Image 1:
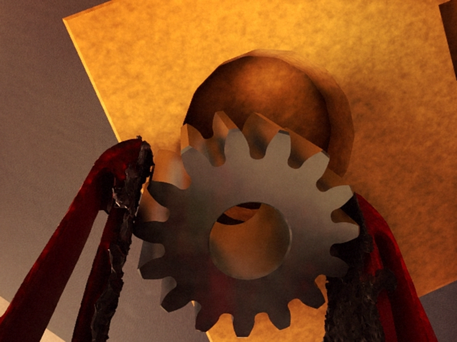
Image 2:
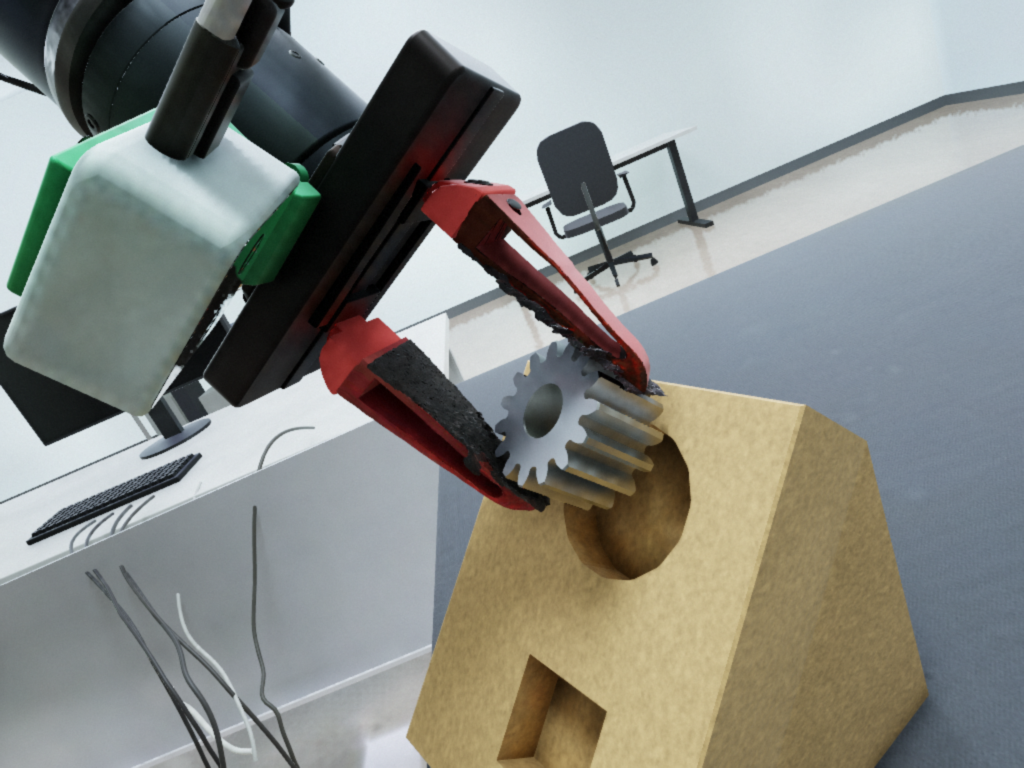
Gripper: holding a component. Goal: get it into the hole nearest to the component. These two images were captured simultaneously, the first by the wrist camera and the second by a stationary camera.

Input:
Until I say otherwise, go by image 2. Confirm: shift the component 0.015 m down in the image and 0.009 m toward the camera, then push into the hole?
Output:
No. Swing the component's tail end 3° down in the image and 5° toward the camera, pivoting on its leading end. Then make that move, and guide it straight in.
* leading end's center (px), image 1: [232, 196]
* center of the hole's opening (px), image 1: [270, 140]
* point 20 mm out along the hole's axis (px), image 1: [295, 149]
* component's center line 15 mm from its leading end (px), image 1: [241, 219]
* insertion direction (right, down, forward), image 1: [-0.14, -0.18, 0.97]
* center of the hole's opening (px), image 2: [621, 497]
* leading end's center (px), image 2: [606, 439]
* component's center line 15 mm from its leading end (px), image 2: [569, 422]
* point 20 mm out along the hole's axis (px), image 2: [573, 484]
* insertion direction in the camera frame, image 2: [0.74, 0.29, 0.61]
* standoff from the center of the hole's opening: 0.004 m
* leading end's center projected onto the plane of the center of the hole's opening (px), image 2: [614, 442]
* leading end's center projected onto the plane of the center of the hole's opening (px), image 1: [230, 192]
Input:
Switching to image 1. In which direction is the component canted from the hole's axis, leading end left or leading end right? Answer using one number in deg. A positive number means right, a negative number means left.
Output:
1
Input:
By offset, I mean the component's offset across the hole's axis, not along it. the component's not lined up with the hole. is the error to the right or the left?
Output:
to the left
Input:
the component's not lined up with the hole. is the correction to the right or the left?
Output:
to the right
